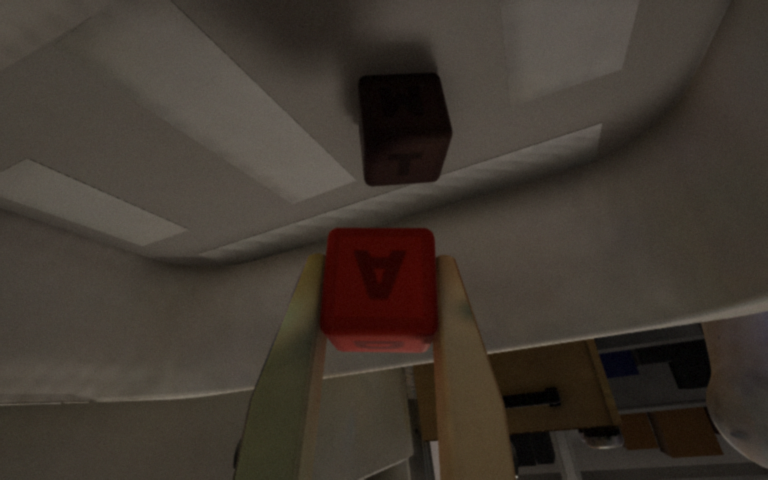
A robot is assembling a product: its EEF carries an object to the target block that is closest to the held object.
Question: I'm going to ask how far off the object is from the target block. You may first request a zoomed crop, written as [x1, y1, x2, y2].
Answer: [210, 20, 610, 420]
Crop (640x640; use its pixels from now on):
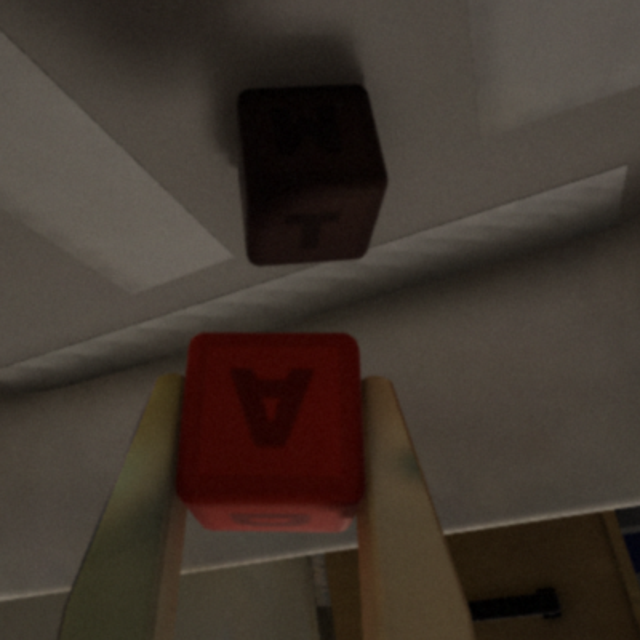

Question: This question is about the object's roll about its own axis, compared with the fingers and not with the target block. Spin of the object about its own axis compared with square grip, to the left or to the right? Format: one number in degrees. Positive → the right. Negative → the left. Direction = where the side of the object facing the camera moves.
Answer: -1
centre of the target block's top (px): [314, 231]

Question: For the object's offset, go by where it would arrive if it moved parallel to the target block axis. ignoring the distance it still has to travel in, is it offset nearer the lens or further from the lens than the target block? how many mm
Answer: nearer the lens, 5.3 mm

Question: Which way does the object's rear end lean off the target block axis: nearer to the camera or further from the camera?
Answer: nearer

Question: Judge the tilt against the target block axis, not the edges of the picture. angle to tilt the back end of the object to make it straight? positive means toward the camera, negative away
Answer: -2°
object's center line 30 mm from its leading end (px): [272, 498]
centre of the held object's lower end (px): [275, 362]

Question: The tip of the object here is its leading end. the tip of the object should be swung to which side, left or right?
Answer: left
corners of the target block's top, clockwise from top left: [251, 193], [388, 185], [364, 261], [251, 270]
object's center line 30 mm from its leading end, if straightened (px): [291, 497]
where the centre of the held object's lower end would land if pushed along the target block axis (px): [259, 226]
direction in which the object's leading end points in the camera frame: [0.02, -0.90, 0.44]

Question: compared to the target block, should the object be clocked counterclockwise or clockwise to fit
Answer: clockwise
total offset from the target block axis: 14.5 mm
